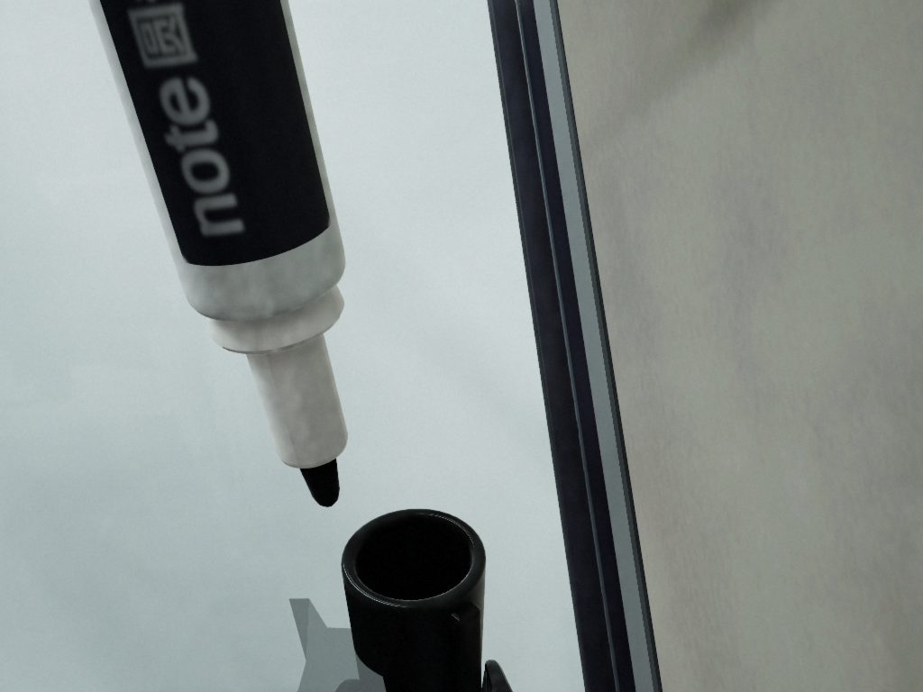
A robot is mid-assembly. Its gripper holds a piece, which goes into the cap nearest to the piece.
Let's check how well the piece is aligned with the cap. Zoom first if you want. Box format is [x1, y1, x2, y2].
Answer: [120, 120, 580, 580]
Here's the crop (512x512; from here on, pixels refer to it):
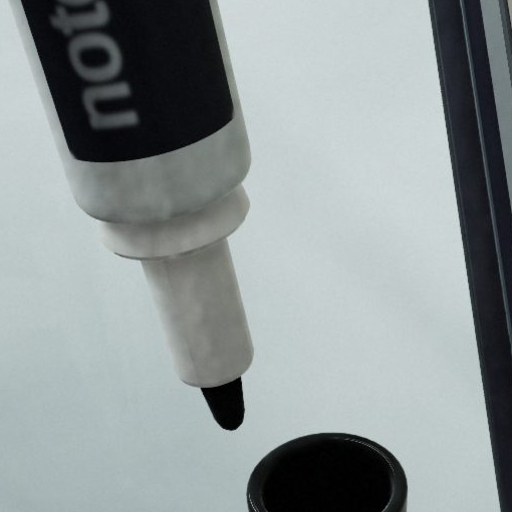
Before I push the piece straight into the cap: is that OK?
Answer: Not yet. Swing the piece's rear end 8° right, pivoting on its leading end. Shift the piece 8 mm right and 9 mm towards the camera. Then guide it straight in.
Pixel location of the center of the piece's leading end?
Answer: (233, 427)
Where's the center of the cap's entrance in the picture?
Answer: (326, 483)
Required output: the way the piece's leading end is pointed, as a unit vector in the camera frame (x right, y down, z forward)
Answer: [0.15, 0.85, 0.50]
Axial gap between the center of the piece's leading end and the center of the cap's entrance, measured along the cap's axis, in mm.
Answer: 0 mm
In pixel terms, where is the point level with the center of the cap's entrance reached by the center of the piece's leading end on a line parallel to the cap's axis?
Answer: (233, 428)
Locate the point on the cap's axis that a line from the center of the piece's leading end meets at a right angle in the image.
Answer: (326, 482)
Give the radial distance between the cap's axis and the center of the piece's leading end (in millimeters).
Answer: 12 mm
